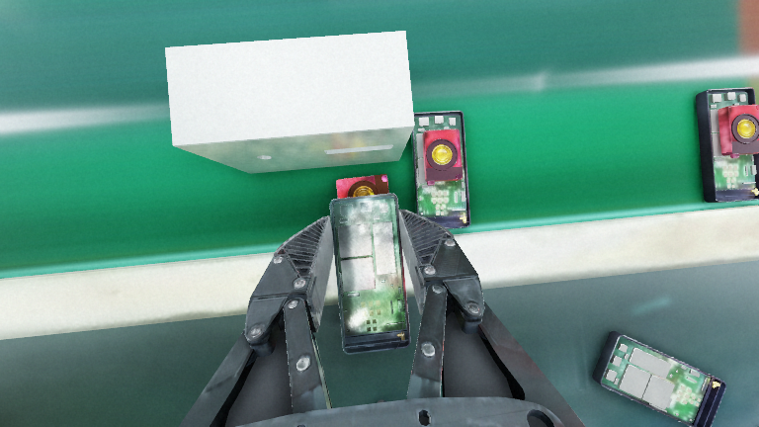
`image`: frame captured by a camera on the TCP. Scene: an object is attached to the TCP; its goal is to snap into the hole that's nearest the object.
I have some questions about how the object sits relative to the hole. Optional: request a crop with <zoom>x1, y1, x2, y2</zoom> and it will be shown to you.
<zoom>170, 120, 460, 410</zoom>
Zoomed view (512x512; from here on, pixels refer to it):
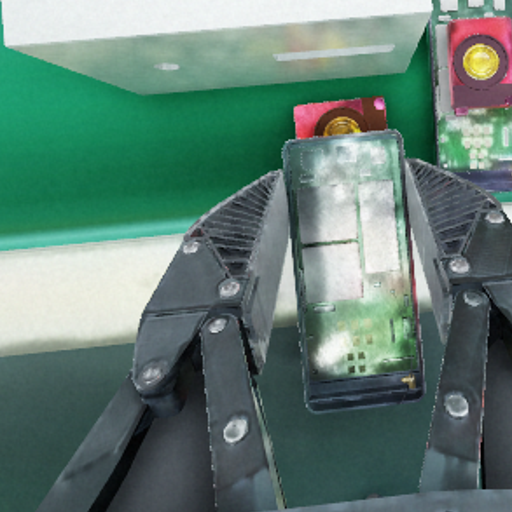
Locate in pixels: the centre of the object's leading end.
[342, 135]
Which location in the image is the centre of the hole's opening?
[334, 52]
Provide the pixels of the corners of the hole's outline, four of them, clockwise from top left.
[271, 54], [394, 44], [392, 51], [276, 61]
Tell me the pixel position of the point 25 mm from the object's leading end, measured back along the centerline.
[348, 194]
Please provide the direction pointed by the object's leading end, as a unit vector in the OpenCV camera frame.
[-0.10, -0.99, 0.00]
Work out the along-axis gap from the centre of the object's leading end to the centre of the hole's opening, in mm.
36.0
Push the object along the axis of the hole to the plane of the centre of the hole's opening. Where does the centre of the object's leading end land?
[334, 50]
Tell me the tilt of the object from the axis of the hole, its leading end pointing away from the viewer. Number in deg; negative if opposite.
-1
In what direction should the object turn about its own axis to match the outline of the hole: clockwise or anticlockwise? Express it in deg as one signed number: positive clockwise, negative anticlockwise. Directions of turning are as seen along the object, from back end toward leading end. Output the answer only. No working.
0
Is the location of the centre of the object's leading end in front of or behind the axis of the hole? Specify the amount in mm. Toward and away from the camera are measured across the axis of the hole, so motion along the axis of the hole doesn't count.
Can't tell exactly from this view: somewhere between 6.0 mm in front and 5.0 mm behind. I'd look again from closer, or from another side.
